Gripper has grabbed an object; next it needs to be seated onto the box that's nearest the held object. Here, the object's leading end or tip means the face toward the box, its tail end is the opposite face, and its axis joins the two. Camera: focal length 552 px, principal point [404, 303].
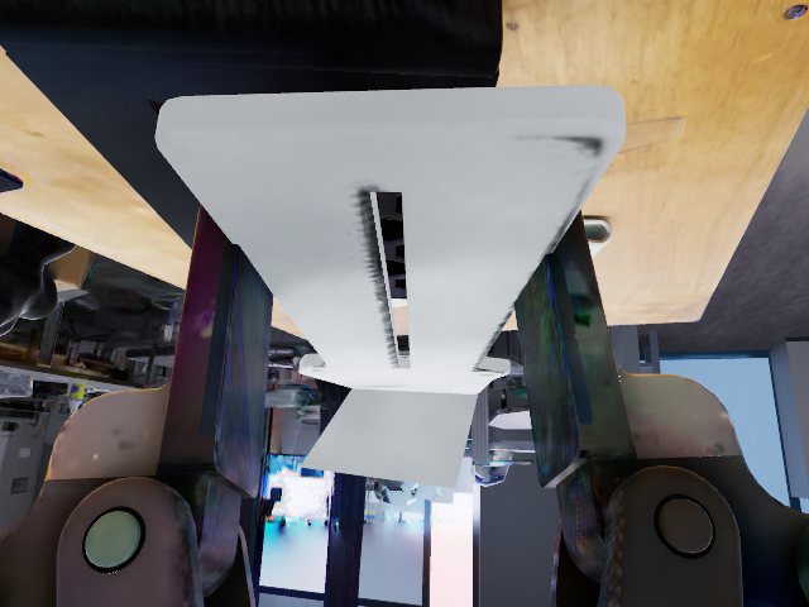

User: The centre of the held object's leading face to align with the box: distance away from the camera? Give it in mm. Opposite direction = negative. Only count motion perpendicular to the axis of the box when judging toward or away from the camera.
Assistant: 14.9
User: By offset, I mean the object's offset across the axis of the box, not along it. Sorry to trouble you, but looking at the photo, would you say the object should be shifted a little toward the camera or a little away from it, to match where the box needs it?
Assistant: away
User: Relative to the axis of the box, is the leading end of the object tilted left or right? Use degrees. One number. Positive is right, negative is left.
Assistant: 0
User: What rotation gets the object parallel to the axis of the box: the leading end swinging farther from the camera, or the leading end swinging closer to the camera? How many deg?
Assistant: 0 deg
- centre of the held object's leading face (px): [413, 327]
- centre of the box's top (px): [310, 226]
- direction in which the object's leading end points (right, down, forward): [0.03, -0.96, 0.28]
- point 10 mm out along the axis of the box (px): [306, 261]
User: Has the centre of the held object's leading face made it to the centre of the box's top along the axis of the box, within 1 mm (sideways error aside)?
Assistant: no
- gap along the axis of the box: 29.6 mm
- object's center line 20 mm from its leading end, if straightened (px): [410, 415]
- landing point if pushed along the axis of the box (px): [417, 210]
